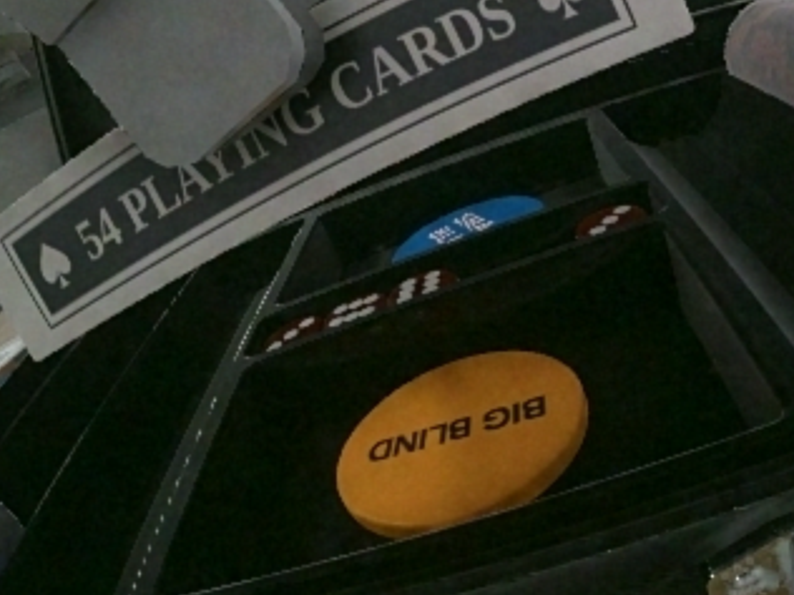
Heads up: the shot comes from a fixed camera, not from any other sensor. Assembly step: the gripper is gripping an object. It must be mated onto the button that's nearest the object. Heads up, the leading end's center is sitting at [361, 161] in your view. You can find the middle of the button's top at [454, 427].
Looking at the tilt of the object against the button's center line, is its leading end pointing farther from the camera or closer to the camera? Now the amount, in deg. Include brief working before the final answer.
If it were straight, the object would be seen about 79° from end-on
It's seen about 87° from end-on
Its upper end leans 87 - 79 = 8° farther from the camera, so its leading end points closer to the camera
Answer: 8 deg closer
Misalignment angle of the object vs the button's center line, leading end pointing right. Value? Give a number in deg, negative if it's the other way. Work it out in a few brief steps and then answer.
Leading end at [361, 161]
10 mm back along its center line: [331, 102]
If it were straight, that would be at [335, 100]
The difference has a component of 3.6 px left
At about 6.89 px/mm, that's 3.6 / 6.89 = 0.5 mm
Its upper end leans asin(0.5 / 10) = 3° that way, so its leading end points right
Answer: 3
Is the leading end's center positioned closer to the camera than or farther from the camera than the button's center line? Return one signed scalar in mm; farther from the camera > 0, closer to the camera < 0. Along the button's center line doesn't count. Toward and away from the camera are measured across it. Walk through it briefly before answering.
Leading end at [361, 161], button at [454, 427]
Gap along the axis ≈ 52.1 mm
Pushed straight on, it lands at [483, 429]
Its miss has a component of 14.4 px closer to the camera
Scale that way ≈ 3.06 px/mm
Offset = 14.4 / 3.06 = 4.7 mm
Answer: -4.7
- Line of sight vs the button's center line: 57 deg
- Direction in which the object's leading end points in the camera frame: [0.42, 0.83, 0.37]
